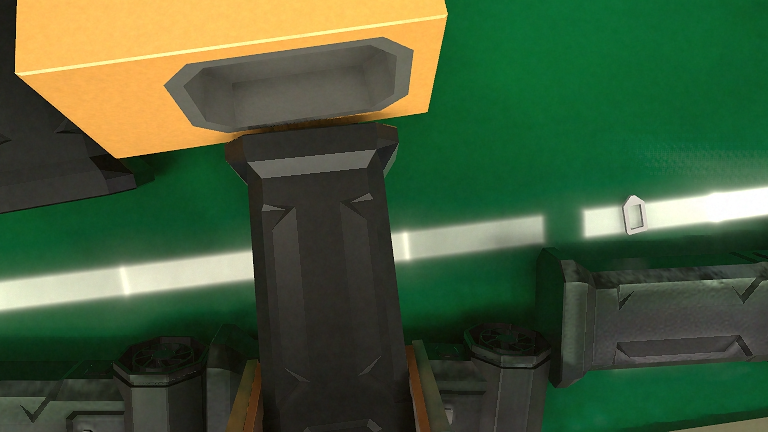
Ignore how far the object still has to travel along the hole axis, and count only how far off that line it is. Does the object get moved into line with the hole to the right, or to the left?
left
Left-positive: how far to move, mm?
3 mm
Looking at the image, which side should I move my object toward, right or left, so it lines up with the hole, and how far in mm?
Left, 3 mm
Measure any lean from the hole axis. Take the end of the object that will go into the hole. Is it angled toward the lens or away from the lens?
Toward the lens
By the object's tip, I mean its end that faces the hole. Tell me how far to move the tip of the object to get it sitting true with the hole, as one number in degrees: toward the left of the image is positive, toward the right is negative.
3°
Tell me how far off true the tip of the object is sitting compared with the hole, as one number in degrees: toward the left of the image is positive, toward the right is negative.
-3°
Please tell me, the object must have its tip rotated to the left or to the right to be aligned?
To the left.
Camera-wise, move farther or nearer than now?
Nearer
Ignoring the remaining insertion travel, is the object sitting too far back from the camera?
Yes.
